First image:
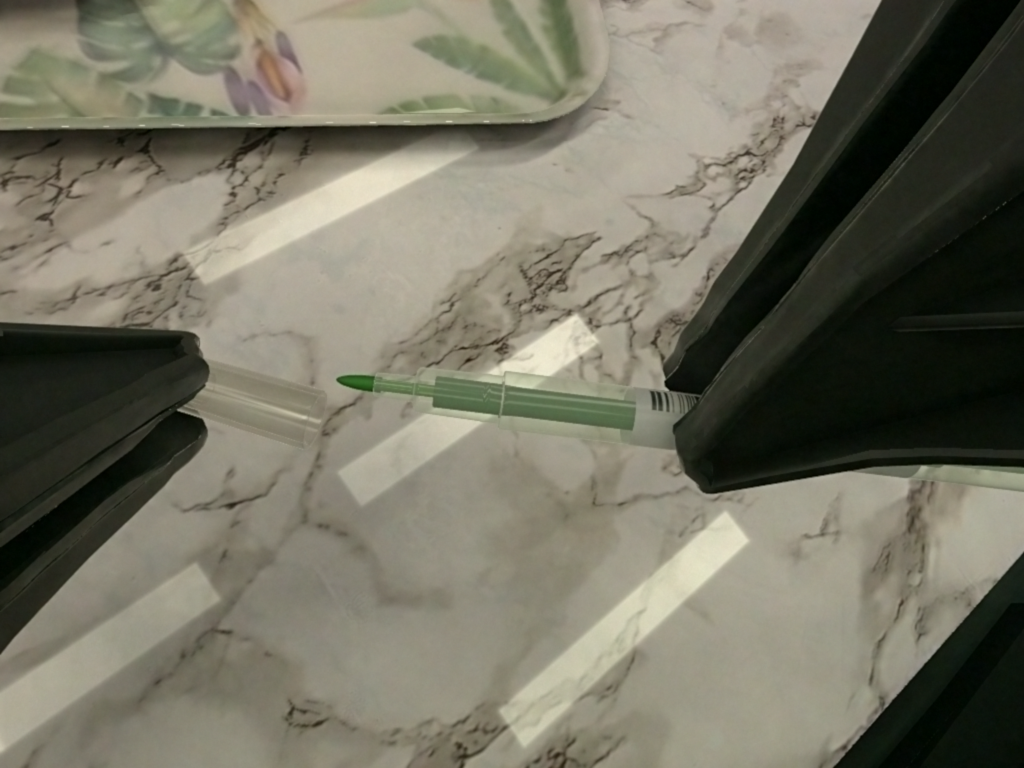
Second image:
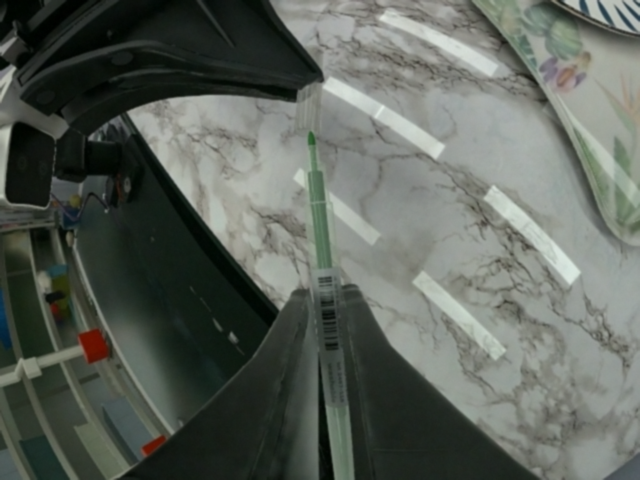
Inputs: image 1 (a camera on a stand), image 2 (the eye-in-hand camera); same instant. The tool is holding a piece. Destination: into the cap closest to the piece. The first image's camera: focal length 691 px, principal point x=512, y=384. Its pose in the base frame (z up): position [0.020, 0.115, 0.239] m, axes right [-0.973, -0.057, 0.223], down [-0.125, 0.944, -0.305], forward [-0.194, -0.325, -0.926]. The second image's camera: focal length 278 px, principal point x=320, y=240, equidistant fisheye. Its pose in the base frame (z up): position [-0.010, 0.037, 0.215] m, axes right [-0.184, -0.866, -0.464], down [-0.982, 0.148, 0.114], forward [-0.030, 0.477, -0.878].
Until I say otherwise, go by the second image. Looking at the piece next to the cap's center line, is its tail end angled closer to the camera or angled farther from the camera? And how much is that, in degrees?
Closer, 5°
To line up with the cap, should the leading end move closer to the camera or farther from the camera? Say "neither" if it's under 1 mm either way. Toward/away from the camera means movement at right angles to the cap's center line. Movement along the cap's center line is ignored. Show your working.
The second image: leading end at x=310, y=130, cap at x=306, y=132
The first image: leading end at x=335, y=379, cap at x=315, y=420
Let g be the gap along the axis, d the offset away from the second image's camera, and s the offset to the right in the second image
s ≈ 1.4 mm
In the second image it looks -0.8 mm out along the axis: 0.94 g + 0.35 d = -0.8
In the first image it looks -7.2 mm across the axis (down is positive): 0.7 d - 0.71 s = -7.2
Solving: g = 2.4 mm, d = -8.9 mm
So: Farther
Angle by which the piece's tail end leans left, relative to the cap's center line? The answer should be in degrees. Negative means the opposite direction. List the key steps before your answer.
Leading end at x=310, y=130
50 mm back along its center line: x=325, y=272
If it were straight, that would be at x=302, y=272
The difference has a component of 22.2 px right
At about 2.96 px/mm, that's 22.2 / 2.96 = 7.5 mm
Its tail end leans asin(7.5 / 50) = 9° that way, so its leading end points left
So: -9
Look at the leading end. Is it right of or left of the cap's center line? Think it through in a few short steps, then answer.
Leading end at x=310, y=130, cap at x=306, y=132
Gap along the axis ≈ 2.4 mm
Pushed straight in, it lands at x=310, y=124
Its miss has a component of 3.7 px right
Scale that way ≈ 2.68 px/mm
Offset = 3.7 / 2.68 = 1.4 mm
So: Right
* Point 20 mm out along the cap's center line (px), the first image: x=429, y=453
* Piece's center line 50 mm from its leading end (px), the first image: x=637, y=416
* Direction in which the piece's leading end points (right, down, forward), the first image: [-0.99, -0.12, -0.08]
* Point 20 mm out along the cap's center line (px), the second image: x=303, y=182
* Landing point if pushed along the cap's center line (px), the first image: x=321, y=375
